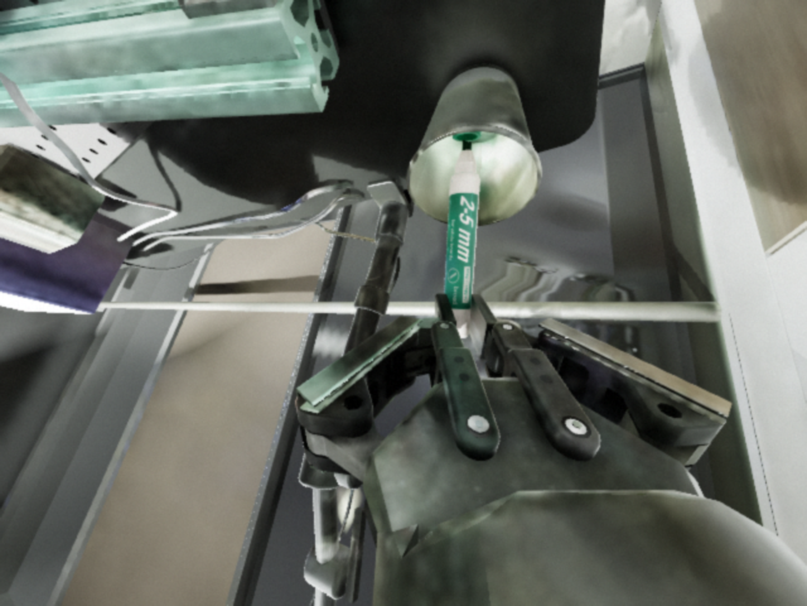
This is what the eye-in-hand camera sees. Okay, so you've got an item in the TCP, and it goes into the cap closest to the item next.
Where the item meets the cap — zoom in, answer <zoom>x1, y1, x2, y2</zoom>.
<zoom>390, 110, 520, 240</zoom>
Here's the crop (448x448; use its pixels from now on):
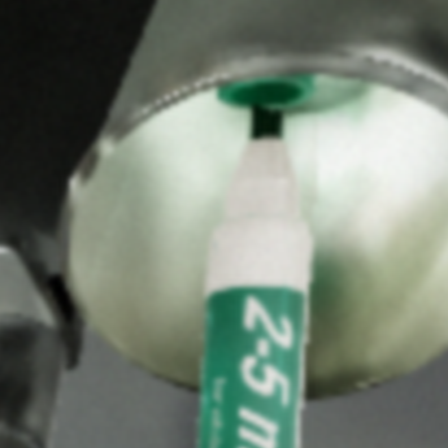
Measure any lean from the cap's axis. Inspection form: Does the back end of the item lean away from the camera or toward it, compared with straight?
The back end leans 7° toward the camera.
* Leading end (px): (264, 105)
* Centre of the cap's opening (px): (266, 94)
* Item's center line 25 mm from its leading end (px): (254, 263)
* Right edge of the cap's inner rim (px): (304, 92)
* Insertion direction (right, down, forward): [0.02, -0.97, -0.24]
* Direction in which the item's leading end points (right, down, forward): [0.04, -0.99, -0.12]
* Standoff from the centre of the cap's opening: 3 mm
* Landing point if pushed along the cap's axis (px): (265, 86)
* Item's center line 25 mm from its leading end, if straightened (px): (254, 267)
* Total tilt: 7 deg
